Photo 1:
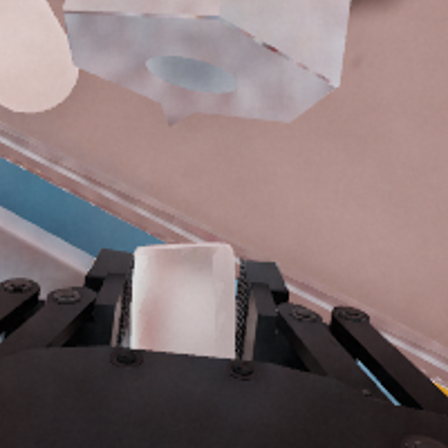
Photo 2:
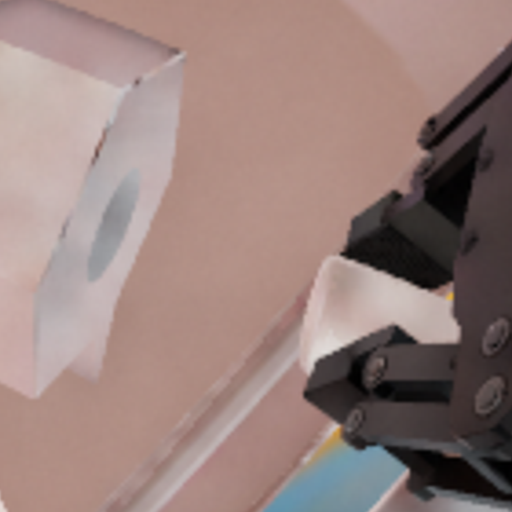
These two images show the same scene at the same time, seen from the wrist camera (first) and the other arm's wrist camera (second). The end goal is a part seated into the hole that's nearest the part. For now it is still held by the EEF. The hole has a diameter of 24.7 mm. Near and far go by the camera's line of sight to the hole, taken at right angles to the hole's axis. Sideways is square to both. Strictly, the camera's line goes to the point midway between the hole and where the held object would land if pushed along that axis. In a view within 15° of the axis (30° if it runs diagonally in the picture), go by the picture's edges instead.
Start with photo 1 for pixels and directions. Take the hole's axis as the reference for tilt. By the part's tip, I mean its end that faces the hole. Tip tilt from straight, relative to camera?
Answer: 5° toward the camera.
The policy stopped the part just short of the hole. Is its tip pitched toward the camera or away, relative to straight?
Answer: Its tip is pitched toward the camera.
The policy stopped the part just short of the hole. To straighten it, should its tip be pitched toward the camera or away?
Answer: Its tip should be pitched away from the camera.
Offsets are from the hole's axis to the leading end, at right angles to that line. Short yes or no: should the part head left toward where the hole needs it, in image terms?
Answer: Yes
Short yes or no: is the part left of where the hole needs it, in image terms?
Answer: No
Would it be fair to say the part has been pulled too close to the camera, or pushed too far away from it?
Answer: pushed
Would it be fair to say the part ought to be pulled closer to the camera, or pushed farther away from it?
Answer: pulled
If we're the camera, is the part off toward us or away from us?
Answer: away from us
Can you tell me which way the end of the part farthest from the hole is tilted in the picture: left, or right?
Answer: Right
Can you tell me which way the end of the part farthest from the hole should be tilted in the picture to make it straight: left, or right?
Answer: Left
